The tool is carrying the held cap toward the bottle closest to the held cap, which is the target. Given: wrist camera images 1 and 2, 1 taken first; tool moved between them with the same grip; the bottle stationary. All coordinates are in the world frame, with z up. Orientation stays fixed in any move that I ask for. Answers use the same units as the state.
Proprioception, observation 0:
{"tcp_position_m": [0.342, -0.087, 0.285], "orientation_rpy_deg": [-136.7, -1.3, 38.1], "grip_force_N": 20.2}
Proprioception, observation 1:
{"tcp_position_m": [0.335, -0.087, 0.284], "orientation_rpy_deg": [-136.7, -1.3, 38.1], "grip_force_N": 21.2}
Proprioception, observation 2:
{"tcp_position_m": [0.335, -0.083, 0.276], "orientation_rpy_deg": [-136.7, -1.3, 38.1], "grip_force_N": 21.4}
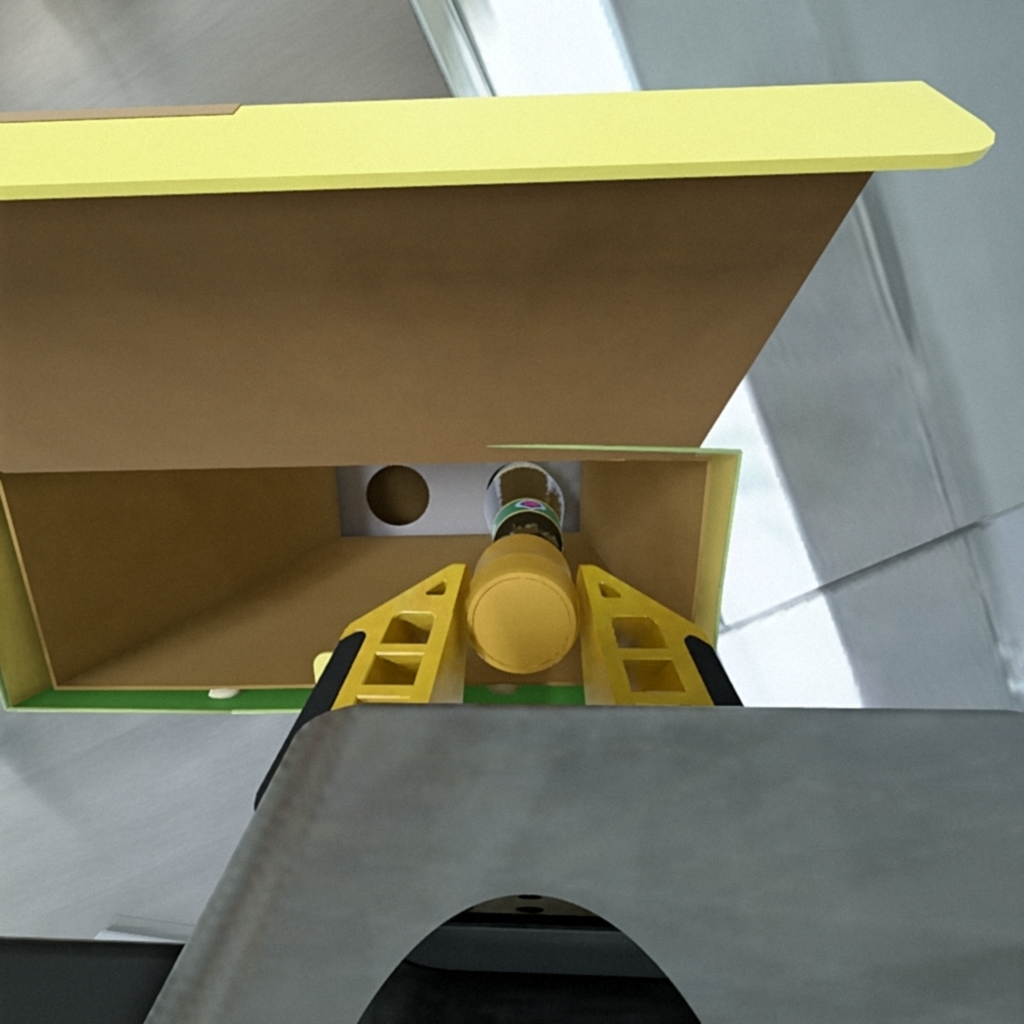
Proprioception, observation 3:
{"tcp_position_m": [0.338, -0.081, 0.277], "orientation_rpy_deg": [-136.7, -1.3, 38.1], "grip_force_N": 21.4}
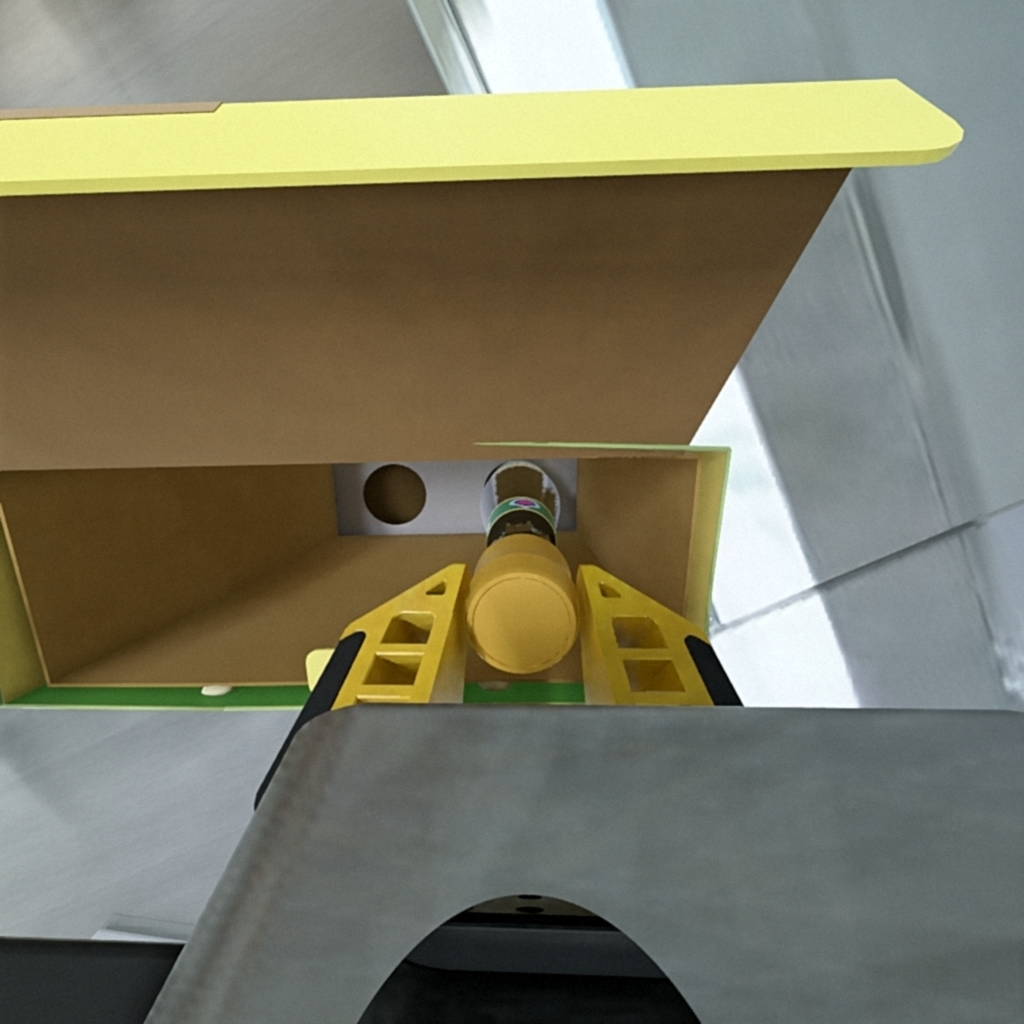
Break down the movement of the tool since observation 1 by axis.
[0.003, 0.006, -0.007]
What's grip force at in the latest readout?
21.4 N
